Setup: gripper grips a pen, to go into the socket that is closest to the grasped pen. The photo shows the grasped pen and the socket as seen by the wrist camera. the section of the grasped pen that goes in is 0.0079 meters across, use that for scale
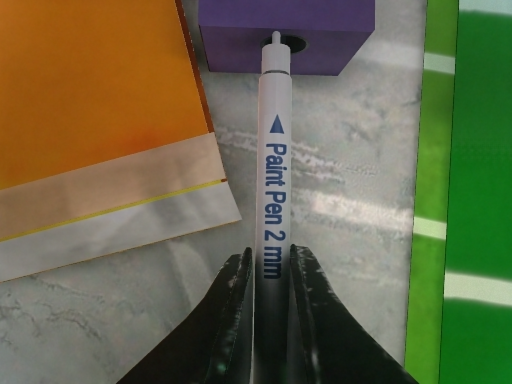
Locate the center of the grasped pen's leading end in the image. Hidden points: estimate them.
(276, 31)
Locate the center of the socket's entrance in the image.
(284, 45)
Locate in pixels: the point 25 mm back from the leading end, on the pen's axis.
(275, 117)
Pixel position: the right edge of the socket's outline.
(306, 45)
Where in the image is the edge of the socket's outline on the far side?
(284, 54)
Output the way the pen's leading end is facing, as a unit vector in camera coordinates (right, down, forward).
[0.02, -0.99, 0.10]
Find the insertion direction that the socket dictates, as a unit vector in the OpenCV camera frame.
[0.01, -1.00, 0.02]
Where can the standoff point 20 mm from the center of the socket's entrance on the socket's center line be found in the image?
(283, 108)
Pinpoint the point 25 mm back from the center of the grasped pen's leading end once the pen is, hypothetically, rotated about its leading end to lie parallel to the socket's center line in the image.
(275, 119)
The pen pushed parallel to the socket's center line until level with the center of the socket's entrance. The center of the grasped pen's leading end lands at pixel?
(276, 28)
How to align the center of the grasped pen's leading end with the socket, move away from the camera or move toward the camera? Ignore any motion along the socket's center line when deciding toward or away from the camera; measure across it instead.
Away
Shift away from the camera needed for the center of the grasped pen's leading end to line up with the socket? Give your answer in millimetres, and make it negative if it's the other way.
11.8
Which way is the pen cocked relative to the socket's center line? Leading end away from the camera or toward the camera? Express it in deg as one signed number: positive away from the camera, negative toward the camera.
5
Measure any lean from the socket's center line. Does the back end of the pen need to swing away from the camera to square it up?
Yes
